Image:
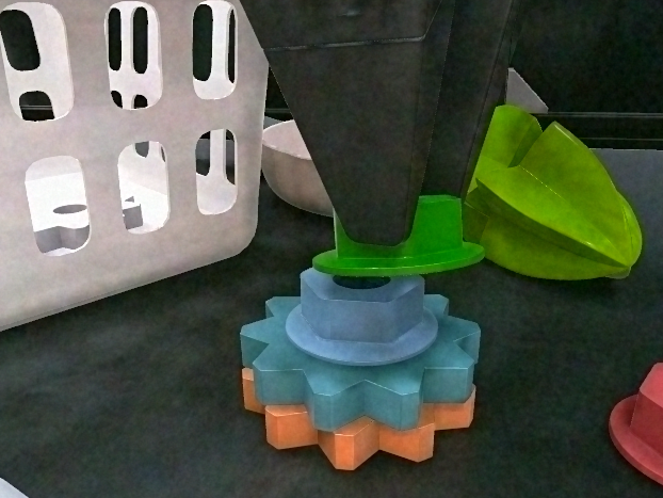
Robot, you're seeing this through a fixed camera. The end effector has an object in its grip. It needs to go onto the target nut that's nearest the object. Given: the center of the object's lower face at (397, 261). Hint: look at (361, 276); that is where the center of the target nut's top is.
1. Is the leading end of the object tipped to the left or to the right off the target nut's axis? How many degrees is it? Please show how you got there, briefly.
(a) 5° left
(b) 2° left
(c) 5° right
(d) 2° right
Leading end at (397, 261)
10 mm back along its center line: (394, 212)
If it were straight, that would be at (398, 214)
The difference has a component of 4.3 px to the left
At about 5.12 px/mm, that's 4.3 / 5.12 = 0.8 mm
Its rear end leans asin(0.8 / 10) = 5° that way, so its leading end points to the right
Final answer: c
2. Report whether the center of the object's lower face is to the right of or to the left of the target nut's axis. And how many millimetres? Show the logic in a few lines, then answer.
Leading end at (397, 261), target nut at (361, 276)
Gap along the axis ≈ 6.1 mm
Pushed straight on, it lands at (396, 289)
Its miss has a component of 34.7 px to the right
Scale that way ≈ 4.77 px/mm
Offset = 34.7 / 4.77 = 7.3 mm
Final answer: Right, 7.3 mm
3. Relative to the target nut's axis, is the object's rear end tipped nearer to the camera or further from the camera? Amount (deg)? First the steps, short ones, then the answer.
If it were straight, the object would be seen about 68° from end-on
It's seen about 80° from end-on
Its rear end leans 80 - 68 = 12° further from the camera, so its leading end points nearer to the camera
Final answer: Further, 12°
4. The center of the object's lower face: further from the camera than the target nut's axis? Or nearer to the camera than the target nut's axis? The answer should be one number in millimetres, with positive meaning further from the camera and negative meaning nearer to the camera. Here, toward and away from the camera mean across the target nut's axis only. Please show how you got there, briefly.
Leading end at (397, 261), target nut at (361, 276)
Gap along the axis ≈ 6.1 mm
Pushed straight on, it lands at (396, 289)
Its miss has a component of 12.1 px nearer to the camera
Scale that way ≈ 1.95 px/mm
Offset = 12.1 / 1.95 = 6.2 mm
Final answer: -6.2
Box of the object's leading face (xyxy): [313, 248, 484, 278]
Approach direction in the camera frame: [0.02, 0.91, 0.40]
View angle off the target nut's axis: 66°
